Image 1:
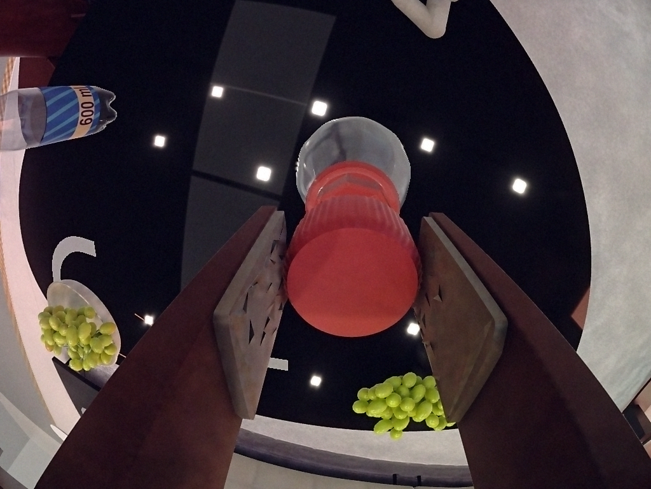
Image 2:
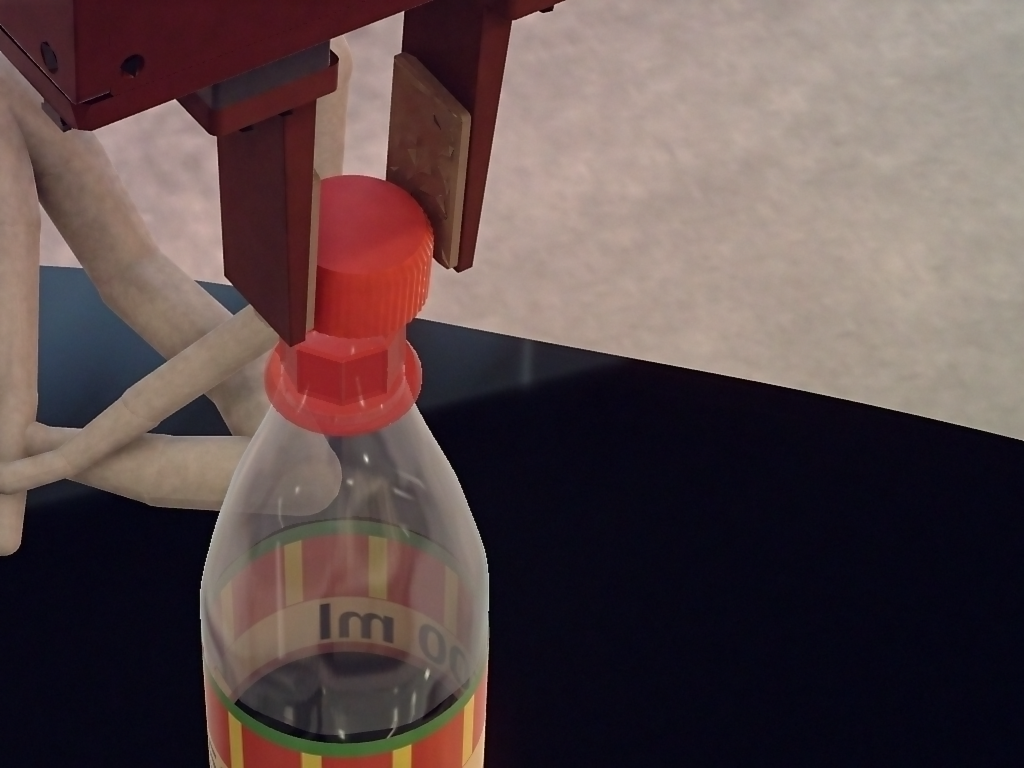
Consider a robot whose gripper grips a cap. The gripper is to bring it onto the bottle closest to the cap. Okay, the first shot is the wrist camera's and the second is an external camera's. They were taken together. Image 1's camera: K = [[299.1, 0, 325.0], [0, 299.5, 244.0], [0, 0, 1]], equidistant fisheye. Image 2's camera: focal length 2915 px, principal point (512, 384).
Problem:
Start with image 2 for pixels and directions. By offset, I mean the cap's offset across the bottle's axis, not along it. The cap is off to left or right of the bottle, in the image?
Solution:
Right
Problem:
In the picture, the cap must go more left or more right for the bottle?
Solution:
More left
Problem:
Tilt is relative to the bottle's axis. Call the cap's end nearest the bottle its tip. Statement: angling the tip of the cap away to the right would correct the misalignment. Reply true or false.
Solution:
true
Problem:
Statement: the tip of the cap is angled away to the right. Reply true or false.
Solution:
false
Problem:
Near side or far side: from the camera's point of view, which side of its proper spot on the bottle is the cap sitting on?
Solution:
Near side
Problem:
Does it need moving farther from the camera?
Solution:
Yes.
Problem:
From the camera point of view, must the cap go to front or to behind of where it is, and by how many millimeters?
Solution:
To behind, 2.4 mm
